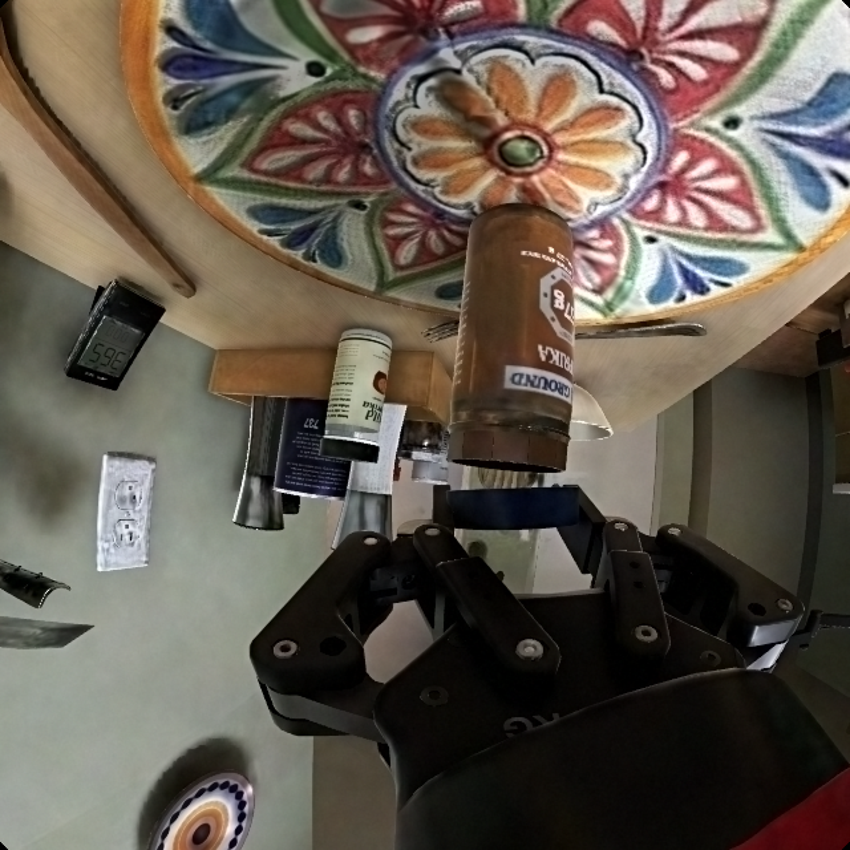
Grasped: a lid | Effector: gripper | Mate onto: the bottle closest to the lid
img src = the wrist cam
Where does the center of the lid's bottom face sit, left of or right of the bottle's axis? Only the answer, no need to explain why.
Right

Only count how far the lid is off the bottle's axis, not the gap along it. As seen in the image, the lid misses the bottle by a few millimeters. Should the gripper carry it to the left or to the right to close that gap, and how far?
To the left, 4 mm

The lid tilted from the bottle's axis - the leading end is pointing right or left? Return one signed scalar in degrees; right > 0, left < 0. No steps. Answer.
-7

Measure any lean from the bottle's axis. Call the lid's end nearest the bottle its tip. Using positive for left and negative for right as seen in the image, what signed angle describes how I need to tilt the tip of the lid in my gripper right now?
-7°
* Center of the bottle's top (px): (505, 467)
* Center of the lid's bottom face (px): (512, 489)
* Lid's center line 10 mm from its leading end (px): (513, 516)
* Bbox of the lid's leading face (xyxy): [446, 486, 579, 491]
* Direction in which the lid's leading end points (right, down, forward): [0.00, -0.98, 0.18]
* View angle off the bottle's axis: 86 degrees
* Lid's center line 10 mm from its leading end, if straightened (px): (509, 515)
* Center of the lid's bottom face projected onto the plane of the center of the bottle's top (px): (514, 468)
